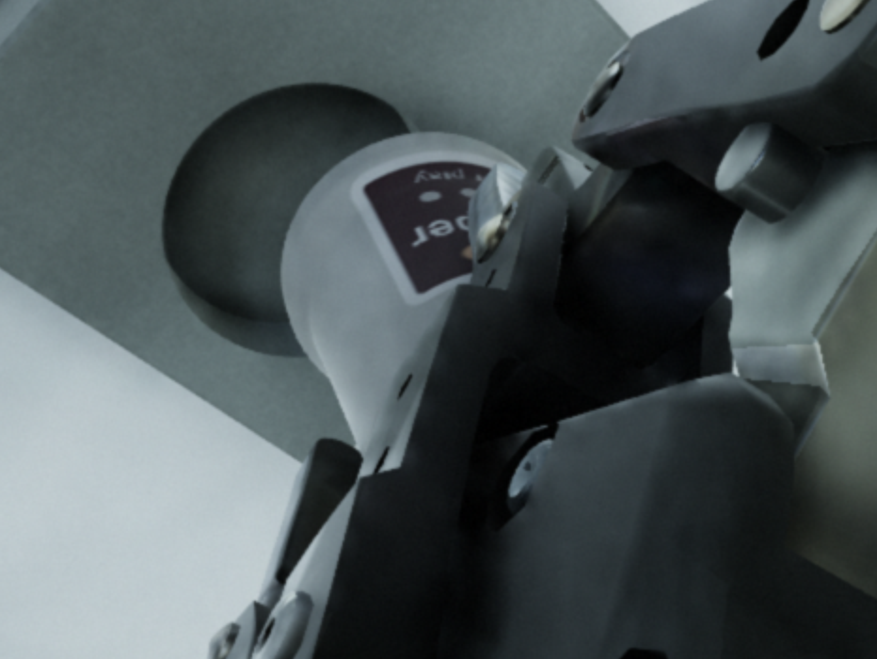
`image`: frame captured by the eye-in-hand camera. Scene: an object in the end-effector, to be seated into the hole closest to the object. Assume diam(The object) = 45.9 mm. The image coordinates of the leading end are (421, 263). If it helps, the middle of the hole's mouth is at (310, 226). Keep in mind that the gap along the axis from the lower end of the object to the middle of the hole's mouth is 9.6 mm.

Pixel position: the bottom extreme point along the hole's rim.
(319, 355)

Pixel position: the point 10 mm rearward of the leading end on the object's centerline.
(435, 291)

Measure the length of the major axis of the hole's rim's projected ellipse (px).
290

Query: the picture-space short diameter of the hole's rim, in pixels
267

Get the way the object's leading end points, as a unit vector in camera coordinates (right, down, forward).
[-0.26, -0.44, 0.86]

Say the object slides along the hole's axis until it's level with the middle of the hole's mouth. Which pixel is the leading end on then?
(403, 242)

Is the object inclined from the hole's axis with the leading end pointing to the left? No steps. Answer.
no

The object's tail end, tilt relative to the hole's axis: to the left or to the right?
left

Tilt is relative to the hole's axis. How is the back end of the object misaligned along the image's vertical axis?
Tilted down

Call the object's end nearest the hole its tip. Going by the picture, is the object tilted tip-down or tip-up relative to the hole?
tip-up

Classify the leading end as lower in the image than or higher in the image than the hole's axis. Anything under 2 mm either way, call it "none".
lower

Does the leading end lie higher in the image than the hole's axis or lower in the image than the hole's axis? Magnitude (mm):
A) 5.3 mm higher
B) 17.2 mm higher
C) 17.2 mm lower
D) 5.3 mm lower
D

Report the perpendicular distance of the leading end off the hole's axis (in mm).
16.5
